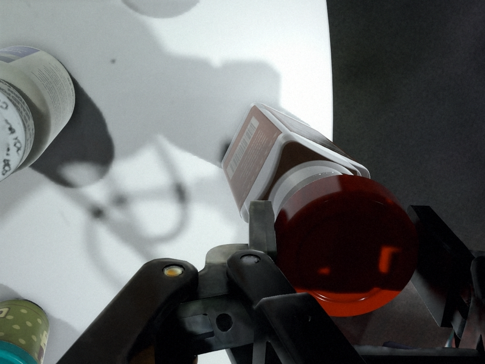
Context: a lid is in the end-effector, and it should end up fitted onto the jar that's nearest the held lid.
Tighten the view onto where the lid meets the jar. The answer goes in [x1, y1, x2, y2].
[240, 70, 460, 290]
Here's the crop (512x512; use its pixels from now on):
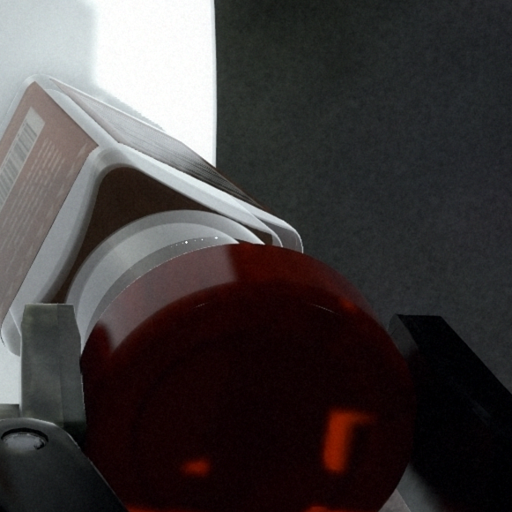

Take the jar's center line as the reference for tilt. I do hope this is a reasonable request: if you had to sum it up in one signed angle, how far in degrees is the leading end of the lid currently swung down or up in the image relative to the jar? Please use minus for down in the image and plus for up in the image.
+4°

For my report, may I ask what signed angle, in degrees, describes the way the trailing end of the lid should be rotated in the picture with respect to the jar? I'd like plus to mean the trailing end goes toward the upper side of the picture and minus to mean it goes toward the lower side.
+4°

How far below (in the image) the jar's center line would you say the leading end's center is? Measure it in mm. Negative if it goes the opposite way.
-1.7

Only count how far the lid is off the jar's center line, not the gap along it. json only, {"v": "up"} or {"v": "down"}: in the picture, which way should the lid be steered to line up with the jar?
{"v": "down"}

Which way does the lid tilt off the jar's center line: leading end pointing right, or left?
right

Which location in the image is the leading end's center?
(231, 388)

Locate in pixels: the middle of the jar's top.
(202, 356)

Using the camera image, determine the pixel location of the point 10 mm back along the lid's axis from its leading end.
(245, 424)

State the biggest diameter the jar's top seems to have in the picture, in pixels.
249

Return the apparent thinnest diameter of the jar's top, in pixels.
219

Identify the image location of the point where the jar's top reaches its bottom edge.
(196, 468)

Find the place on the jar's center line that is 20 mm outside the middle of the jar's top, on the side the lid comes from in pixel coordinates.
(246, 412)

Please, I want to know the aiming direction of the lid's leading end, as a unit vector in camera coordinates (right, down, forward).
[-0.01, -0.38, 0.93]

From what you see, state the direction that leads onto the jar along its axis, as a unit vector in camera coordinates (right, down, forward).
[-0.15, -0.31, 0.94]

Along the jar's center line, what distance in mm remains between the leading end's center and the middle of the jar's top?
15.7 mm

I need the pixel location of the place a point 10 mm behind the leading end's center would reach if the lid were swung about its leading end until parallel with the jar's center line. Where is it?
(256, 419)

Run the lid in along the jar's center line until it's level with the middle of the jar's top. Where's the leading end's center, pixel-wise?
(198, 346)
